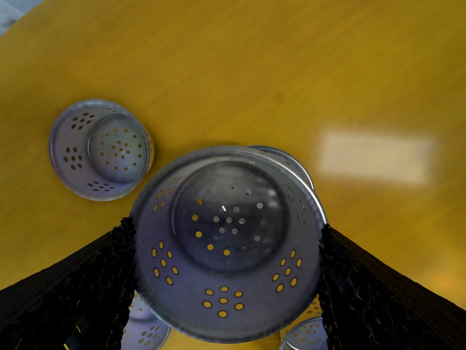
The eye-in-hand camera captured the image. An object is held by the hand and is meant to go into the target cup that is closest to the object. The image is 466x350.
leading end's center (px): (229, 219)
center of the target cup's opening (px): (258, 203)
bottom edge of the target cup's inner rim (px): (258, 253)
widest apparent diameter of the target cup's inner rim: 105 px
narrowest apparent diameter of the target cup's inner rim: 100 px
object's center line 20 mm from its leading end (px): (228, 234)
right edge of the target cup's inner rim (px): (311, 204)
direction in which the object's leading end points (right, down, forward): [0.00, -0.12, 0.99]
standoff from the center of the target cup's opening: 36.4 mm
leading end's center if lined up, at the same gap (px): (265, 222)
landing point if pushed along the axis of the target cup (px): (230, 201)
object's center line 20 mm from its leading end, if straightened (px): (228, 234)
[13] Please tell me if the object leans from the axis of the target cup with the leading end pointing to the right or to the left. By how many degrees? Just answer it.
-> left, 0.6 degrees
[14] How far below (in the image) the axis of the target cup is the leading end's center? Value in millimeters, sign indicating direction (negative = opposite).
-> -1.3
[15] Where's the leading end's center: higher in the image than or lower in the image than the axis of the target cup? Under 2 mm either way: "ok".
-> ok
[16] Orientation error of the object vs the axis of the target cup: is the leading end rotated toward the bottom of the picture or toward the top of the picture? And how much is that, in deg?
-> down, 0.9 degrees
